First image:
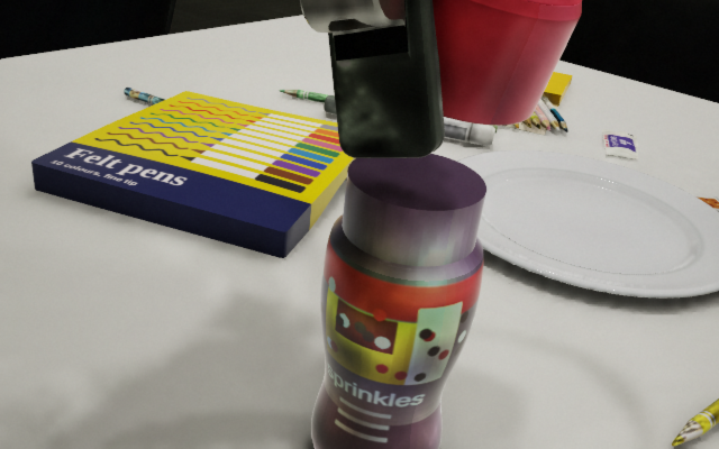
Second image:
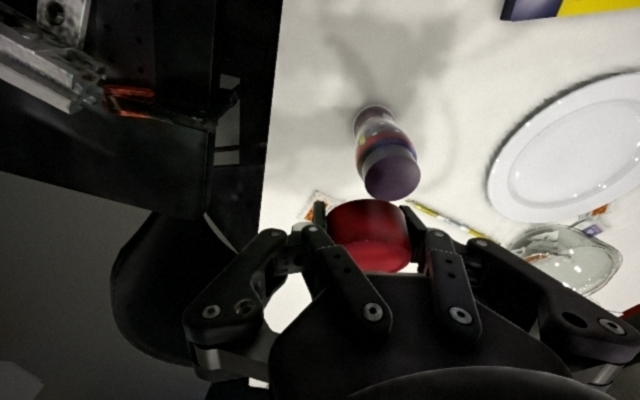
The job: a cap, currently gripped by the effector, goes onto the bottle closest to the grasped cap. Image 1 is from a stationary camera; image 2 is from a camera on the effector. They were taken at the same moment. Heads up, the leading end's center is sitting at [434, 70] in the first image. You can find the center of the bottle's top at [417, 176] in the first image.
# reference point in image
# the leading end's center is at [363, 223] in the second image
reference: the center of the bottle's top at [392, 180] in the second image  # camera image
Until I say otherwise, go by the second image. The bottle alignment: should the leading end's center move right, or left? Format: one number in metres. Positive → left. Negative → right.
-0.027

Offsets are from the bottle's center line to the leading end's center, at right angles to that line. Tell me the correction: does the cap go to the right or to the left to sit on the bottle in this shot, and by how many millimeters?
To the right, 27 millimeters

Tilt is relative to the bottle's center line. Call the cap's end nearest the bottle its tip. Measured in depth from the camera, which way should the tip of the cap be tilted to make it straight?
Away from the camera

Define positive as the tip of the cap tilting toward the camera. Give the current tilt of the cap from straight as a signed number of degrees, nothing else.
11

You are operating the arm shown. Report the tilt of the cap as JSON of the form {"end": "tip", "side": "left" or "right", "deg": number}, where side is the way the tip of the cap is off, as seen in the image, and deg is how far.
{"end": "tip", "side": "right", "deg": 5}

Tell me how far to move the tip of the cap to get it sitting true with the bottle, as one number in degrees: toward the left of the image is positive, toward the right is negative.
5°
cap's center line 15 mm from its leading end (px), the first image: [457, 10]
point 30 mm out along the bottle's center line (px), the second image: [401, 205]
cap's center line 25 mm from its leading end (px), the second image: [366, 258]
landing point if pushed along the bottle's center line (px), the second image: [357, 188]
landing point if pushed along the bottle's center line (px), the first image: [411, 216]

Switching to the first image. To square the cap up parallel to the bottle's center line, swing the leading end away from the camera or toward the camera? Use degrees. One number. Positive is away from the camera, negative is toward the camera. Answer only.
-5

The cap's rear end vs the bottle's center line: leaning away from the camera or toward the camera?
toward
